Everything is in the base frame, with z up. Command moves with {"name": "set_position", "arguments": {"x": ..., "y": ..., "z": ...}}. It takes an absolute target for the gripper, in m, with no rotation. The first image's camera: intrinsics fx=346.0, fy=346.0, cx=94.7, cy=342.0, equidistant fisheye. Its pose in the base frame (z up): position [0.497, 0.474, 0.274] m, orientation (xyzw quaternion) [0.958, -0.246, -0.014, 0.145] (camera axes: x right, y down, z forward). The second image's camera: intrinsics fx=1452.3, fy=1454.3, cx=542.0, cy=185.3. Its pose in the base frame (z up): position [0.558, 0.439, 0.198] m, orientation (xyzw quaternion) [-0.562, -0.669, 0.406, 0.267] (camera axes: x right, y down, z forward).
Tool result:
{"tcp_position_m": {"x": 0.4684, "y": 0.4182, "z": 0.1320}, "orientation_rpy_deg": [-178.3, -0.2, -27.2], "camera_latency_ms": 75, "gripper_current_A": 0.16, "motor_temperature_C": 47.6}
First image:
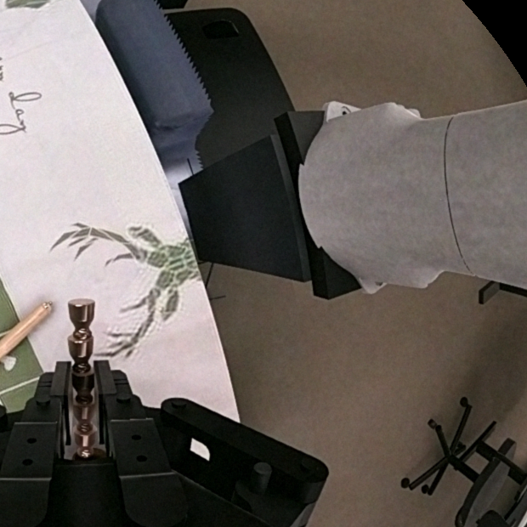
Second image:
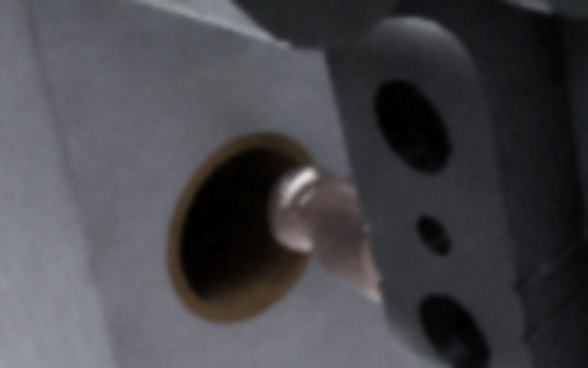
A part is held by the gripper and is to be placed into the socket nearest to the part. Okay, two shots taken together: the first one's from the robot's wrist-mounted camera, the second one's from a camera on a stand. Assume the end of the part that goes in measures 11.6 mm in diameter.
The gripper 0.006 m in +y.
{"name": "set_position", "arguments": {"x": 0.4684, "y": 0.4242, "z": 0.1320}}
